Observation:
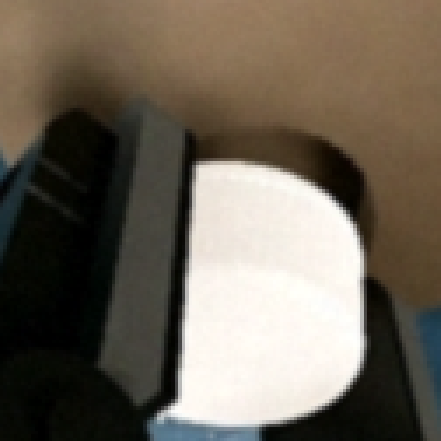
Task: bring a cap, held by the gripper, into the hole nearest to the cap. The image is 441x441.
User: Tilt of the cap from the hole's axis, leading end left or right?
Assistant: right
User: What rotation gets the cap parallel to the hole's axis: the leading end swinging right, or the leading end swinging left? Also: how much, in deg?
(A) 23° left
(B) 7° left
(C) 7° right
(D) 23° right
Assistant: B
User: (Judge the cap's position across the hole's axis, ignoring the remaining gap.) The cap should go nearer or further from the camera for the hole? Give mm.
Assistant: Further, 3.4 mm.
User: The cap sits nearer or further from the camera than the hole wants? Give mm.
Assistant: Nearer, 3.4 mm.
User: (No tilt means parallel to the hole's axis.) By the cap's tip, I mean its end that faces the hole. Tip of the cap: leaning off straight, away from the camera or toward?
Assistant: Toward
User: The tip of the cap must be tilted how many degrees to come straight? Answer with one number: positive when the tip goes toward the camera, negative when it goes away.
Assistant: -7°
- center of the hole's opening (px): (254, 235)
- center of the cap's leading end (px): (231, 262)
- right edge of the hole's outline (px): (376, 222)
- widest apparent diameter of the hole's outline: 245 px
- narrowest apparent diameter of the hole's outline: 193 px
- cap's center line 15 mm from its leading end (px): (222, 362)
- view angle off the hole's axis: 38°
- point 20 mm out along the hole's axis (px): (267, 341)
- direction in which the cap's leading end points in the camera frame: [0.08, -0.78, 0.62]
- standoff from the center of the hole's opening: 9.2 mm
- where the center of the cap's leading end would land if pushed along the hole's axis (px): (227, 218)
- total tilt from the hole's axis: 10°
